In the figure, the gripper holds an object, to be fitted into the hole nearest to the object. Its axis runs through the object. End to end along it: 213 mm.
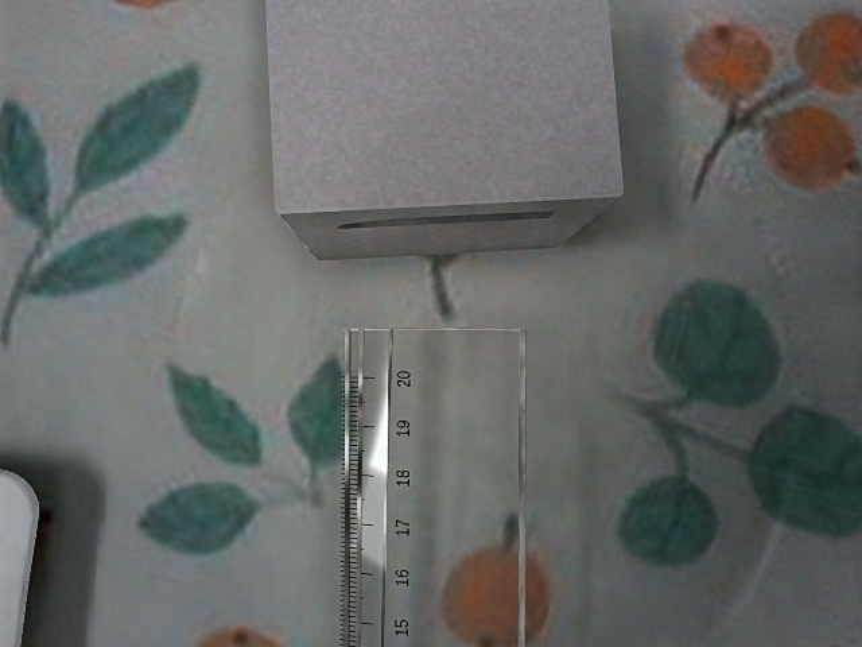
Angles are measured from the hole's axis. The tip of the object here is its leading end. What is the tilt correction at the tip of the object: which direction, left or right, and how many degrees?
Left, 4°
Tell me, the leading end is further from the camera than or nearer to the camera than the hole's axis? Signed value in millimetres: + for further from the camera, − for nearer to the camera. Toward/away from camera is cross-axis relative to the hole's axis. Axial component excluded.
8.0
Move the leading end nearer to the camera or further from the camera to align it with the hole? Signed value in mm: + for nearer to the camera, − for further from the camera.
8.0
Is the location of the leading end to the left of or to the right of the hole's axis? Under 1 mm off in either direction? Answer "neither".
Left
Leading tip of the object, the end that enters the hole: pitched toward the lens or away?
Toward the lens
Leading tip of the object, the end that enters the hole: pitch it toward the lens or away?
Away
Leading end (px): [432, 326]
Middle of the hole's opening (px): [446, 219]
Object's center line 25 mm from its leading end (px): [432, 451]
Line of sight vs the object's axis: 89°
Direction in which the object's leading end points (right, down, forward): [0.00, -1.00, 0.02]
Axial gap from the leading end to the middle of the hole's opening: 19.8 mm
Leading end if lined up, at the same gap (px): [452, 322]
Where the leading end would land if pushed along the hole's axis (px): [426, 230]
